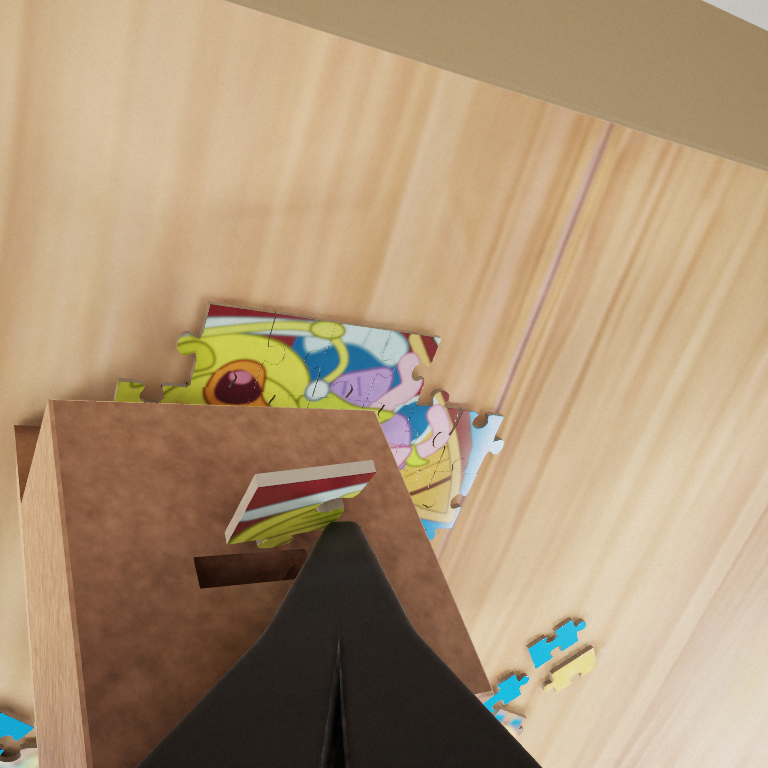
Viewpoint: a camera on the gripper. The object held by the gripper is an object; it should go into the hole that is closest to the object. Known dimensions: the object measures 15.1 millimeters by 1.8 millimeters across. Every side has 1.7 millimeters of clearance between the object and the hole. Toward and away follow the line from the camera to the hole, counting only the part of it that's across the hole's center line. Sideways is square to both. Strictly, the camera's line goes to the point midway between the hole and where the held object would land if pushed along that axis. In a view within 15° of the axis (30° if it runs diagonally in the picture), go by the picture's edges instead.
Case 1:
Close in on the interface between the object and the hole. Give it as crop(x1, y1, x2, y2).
crop(160, 350, 440, 630)
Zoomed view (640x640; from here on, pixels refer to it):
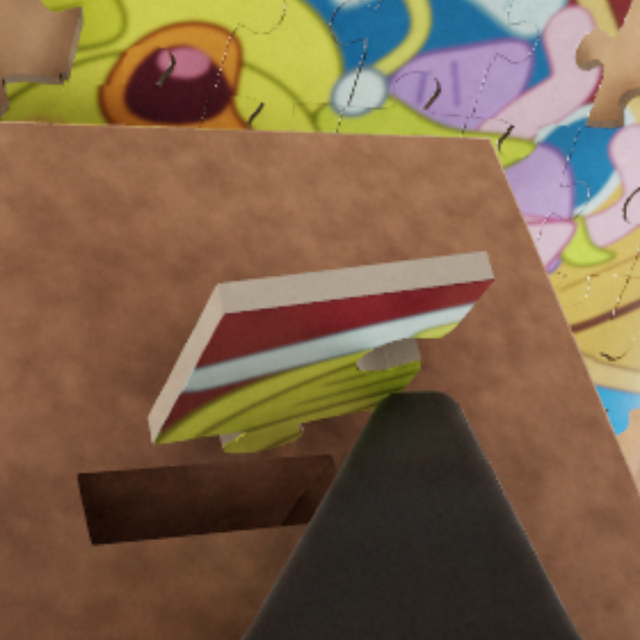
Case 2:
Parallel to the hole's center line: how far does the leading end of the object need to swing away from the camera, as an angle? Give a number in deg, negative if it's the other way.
-16
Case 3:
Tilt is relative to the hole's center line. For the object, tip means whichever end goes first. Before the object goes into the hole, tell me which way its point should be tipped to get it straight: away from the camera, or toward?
Toward
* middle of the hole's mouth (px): (218, 497)
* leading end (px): (253, 438)
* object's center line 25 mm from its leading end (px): (359, 282)
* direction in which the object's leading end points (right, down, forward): [-0.34, 0.49, 0.80]
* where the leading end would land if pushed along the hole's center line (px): (215, 498)
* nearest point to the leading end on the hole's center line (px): (256, 437)
